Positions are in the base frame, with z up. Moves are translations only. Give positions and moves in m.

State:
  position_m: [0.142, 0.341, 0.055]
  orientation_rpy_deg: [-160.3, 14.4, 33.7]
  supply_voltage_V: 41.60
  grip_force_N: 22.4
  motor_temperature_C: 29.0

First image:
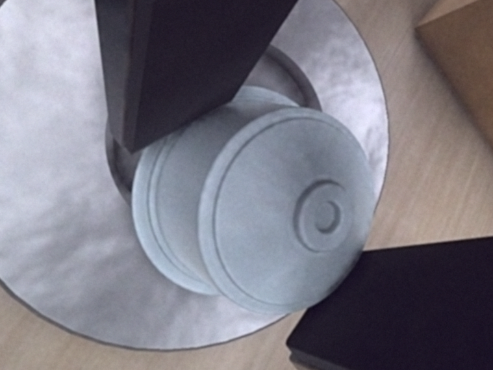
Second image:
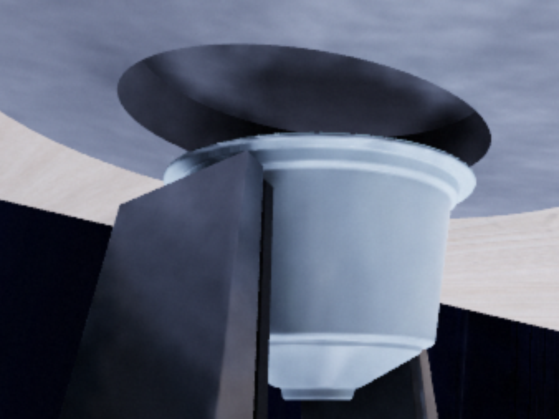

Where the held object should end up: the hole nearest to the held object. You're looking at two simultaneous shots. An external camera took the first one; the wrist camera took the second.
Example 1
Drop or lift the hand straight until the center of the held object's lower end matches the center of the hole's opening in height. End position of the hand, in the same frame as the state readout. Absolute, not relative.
[0.142, 0.341, 0.051]

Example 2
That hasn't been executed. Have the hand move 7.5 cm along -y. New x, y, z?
[0.142, 0.266, 0.055]

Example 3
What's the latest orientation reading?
[-160.3, 14.4, 33.7]
